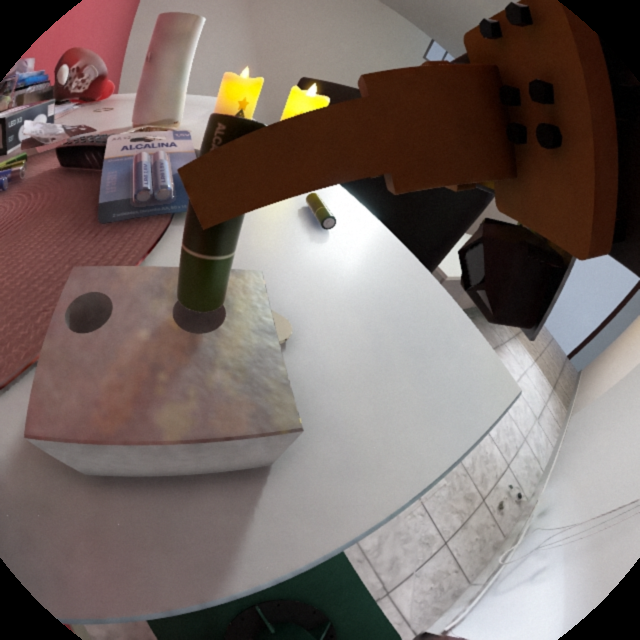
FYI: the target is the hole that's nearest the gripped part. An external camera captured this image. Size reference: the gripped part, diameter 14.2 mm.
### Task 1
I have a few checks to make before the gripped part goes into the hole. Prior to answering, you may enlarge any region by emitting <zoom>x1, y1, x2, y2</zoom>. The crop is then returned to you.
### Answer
<zoom>120, 230, 280, 390</zoom>
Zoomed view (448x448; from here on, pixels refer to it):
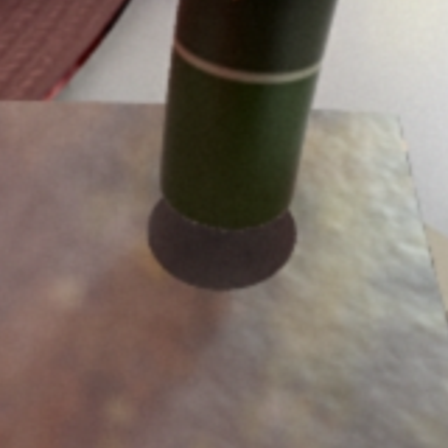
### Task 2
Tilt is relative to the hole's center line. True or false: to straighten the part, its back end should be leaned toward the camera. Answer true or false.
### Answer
true
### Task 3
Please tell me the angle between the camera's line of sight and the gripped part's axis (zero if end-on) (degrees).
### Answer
53 degrees
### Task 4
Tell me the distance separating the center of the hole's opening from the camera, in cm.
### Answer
8.4 cm
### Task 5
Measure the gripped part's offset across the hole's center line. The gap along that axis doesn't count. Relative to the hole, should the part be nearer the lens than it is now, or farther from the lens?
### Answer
Nearer
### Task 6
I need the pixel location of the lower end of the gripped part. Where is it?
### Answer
(224, 200)
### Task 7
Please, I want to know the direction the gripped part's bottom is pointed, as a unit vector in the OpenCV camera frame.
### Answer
[-0.35, 0.76, 0.55]
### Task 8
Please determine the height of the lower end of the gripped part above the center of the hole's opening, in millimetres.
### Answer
4 mm
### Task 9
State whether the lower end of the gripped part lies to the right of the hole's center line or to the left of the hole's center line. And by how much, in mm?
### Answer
0 mm
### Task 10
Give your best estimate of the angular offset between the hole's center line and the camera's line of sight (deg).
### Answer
42 degrees
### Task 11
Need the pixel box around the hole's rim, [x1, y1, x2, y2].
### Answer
[146, 175, 295, 290]
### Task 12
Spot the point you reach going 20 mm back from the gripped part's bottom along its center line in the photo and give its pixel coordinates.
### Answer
(253, 22)
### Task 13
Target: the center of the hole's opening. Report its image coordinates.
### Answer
(221, 229)
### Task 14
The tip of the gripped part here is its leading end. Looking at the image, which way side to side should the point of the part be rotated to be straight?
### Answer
Right
